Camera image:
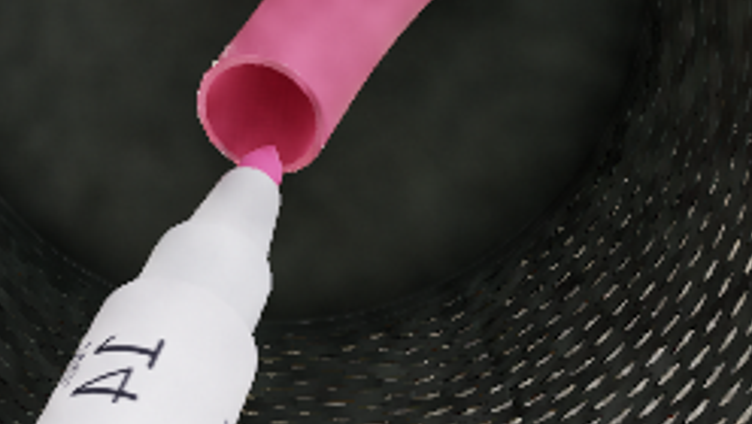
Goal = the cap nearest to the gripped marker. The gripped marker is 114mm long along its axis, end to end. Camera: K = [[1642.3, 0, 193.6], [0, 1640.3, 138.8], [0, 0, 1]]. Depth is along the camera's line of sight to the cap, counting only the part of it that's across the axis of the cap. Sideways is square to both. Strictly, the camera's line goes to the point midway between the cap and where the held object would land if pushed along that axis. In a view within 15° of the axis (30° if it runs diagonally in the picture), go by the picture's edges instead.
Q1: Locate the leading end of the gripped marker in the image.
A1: (271, 149)
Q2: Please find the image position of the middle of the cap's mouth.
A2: (260, 116)
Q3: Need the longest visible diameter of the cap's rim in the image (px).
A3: 119
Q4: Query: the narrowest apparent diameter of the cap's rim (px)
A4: 95
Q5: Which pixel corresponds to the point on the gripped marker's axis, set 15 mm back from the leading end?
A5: (216, 262)
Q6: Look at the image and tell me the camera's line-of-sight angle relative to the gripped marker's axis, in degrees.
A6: 35
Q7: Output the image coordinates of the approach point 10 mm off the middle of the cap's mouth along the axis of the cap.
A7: (212, 183)
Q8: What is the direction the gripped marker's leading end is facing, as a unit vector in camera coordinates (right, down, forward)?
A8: [0.29, -0.52, 0.81]
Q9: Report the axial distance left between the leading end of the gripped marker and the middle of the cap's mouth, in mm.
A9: 2.9
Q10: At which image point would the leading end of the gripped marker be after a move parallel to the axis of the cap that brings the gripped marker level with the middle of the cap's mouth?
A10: (284, 130)
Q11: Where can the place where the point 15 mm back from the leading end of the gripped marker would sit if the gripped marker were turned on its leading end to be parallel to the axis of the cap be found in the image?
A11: (196, 258)
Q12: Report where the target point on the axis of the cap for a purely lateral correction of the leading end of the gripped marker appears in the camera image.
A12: (247, 135)
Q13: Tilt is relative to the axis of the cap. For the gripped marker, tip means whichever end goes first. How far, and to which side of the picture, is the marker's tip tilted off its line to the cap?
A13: 5° to the left
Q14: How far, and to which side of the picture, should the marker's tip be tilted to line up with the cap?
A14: 5° to the right
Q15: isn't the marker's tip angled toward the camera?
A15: no
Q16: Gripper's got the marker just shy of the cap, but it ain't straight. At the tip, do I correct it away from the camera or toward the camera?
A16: Toward
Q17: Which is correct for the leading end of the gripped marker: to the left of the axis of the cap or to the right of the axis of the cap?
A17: right
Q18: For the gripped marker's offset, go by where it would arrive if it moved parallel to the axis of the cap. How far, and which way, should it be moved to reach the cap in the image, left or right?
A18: 2.1 mm left
